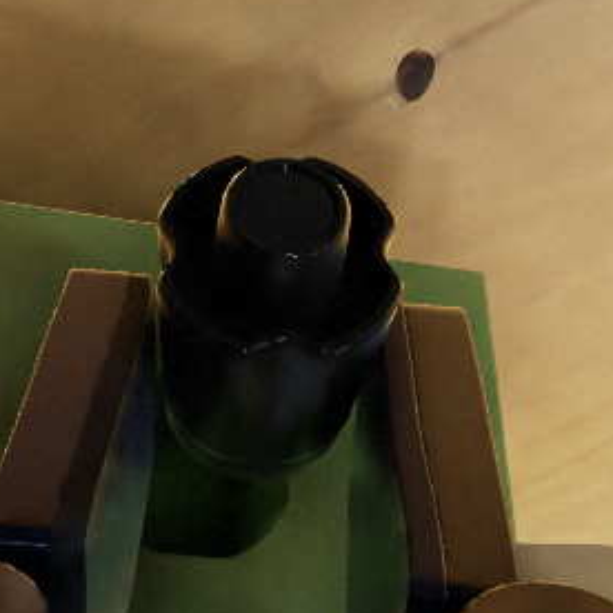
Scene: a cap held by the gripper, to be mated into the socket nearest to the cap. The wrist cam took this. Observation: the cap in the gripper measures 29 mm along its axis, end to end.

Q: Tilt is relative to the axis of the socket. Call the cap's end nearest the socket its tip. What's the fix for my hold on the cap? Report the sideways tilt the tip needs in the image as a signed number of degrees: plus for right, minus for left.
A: -13°
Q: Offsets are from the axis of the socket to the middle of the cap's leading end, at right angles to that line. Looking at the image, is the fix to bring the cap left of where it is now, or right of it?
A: The fix is to bring it left.
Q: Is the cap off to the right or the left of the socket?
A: It's off to the right.
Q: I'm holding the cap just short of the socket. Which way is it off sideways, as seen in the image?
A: Right.
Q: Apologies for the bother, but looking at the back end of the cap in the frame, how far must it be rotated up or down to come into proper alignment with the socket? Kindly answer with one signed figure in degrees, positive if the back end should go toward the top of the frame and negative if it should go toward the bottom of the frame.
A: -3°
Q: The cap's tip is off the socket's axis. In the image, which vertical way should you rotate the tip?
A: Up
